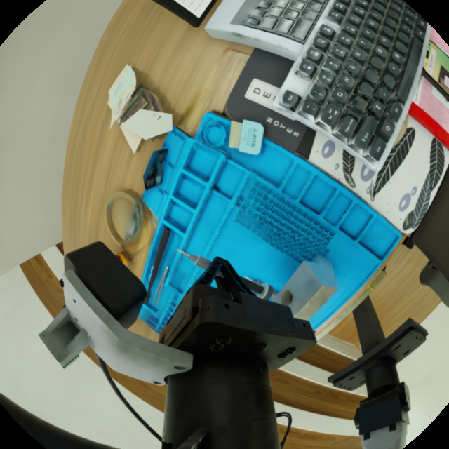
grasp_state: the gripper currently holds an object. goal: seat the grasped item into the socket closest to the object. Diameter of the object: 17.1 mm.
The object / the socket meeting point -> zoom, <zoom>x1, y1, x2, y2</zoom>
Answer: <zoom>220, 250, 320, 350</zoom>
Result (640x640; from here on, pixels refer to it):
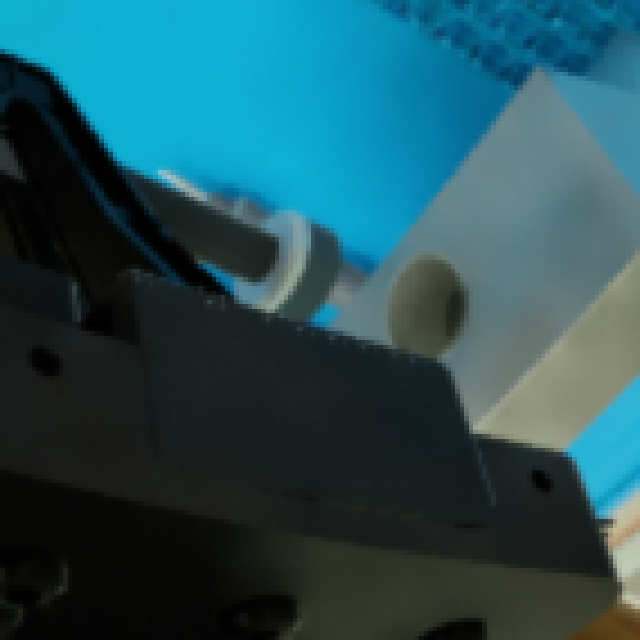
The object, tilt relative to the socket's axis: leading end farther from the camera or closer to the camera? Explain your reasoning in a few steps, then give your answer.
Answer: If it were straight, the object would be seen about 51° from end-on
It's seen about 62° from end-on
Its rear end leans 62 - 51 = 11° farther from the camera, so its leading end points closer to the camera
=> Closer
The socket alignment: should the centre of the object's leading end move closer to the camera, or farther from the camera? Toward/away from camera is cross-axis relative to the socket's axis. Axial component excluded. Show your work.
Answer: Leading end at (310, 280), socket at (424, 309)
Gap along the axis ≈ 29.3 mm
Pushed straight in, it lands at (443, 296)
Its miss has a component of 16.9 px closer to the camera
Scale that way ≈ 4.13 px/mm
Offset = 16.9 / 4.13 = 4.1 mm
=> Farther
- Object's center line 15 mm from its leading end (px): (230, 244)
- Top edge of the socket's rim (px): (432, 256)
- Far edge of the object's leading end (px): (284, 279)
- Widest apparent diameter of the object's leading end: 110 px
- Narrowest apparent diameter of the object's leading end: 52 px
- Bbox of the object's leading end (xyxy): [278, 229, 345, 331]
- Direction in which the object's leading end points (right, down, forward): [0.87, 0.47, 0.14]
